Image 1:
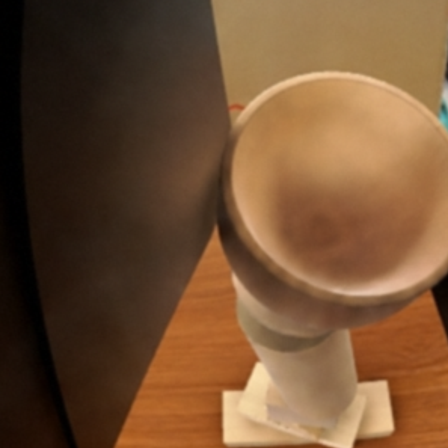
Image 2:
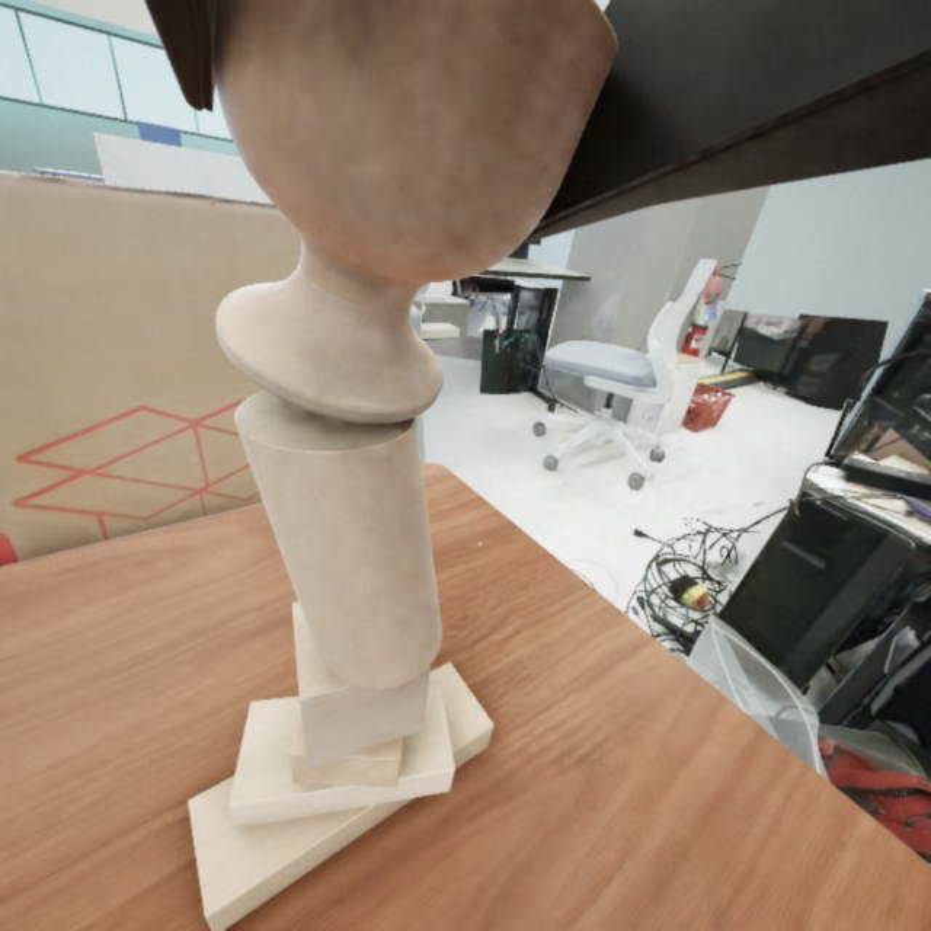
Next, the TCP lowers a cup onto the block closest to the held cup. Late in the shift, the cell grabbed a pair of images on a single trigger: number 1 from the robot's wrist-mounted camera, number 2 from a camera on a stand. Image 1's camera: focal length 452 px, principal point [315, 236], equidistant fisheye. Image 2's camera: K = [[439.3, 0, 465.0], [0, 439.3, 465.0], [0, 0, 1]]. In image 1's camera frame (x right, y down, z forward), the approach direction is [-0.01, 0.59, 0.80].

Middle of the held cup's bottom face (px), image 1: [302, 266]
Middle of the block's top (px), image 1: [289, 303]
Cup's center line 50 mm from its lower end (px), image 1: [346, 193]
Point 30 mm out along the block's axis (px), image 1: [284, 243]
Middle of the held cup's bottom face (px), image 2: [337, 356]
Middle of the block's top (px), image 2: [330, 410]
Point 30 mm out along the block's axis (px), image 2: [324, 226]
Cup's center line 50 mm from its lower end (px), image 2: [430, 25]
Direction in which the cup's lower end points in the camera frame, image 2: [-0.41, 0.71, 0.58]
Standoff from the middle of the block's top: 7.4 mm
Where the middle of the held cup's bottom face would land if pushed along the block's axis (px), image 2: [338, 393]
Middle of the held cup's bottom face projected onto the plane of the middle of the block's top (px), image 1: [303, 279]
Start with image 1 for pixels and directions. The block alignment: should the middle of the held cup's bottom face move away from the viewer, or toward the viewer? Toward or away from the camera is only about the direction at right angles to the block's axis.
Toward
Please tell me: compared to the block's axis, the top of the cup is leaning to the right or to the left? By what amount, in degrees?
Right, 9°
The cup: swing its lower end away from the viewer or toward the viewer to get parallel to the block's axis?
Toward
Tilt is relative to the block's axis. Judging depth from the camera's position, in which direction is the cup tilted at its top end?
Toward the camera's position
